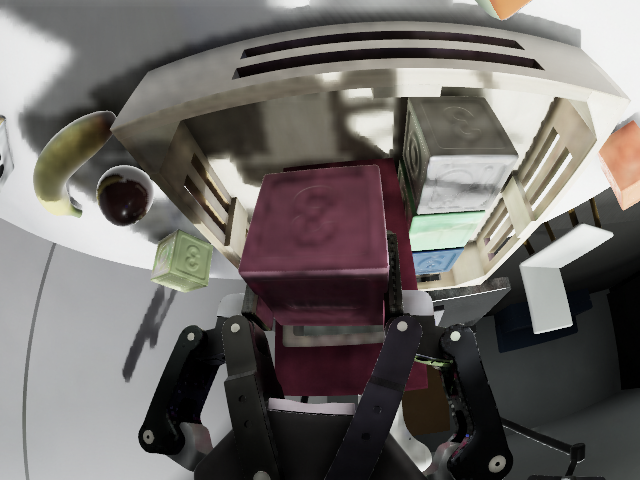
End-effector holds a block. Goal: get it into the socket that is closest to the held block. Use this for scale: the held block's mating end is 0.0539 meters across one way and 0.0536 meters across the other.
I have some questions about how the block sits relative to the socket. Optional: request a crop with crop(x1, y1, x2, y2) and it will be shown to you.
crop(210, 160, 430, 380)
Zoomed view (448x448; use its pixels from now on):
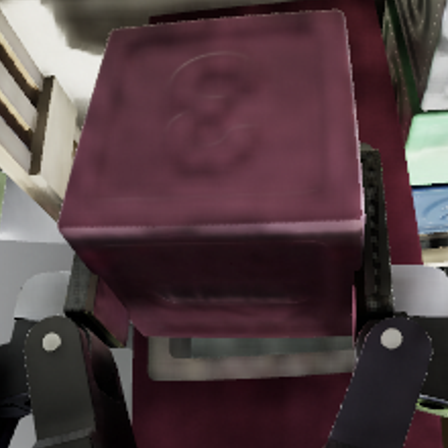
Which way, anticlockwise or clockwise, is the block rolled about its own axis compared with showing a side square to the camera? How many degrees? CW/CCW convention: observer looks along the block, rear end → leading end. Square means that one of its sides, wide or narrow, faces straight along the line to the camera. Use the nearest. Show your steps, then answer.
Across its leading end, its midline runs from [154, 246] to [352, 241]
Square to the camera, that would run from [155, 269] to [347, 217]
So it's rolled about 16° clockwise
Final answer: clockwise, 16°
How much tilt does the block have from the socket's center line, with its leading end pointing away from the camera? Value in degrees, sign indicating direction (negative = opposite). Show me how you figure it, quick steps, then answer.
If it were straight, the block would be seen about 20° from end-on
It's seen about 30° from end-on
Its rear end leans 30 - 20 = 10° further from the camera, so its leading end points nearer to the camera
Final answer: -10
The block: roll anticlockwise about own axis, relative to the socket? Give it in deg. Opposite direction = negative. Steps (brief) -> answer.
Across its leading end, its midline runs from [154, 246] to [352, 241]
Matched to the socket, that would run from [154, 251] to [352, 235]
So it's rolled about 3° clockwise
Final answer: -3
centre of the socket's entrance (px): [267, 257]
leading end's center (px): [251, 244]
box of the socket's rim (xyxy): [169, 161, 374, 358]
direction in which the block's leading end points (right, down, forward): [0.17, 0.59, 0.79]
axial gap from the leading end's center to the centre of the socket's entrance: 12.8 mm
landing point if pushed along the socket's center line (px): [255, 259]
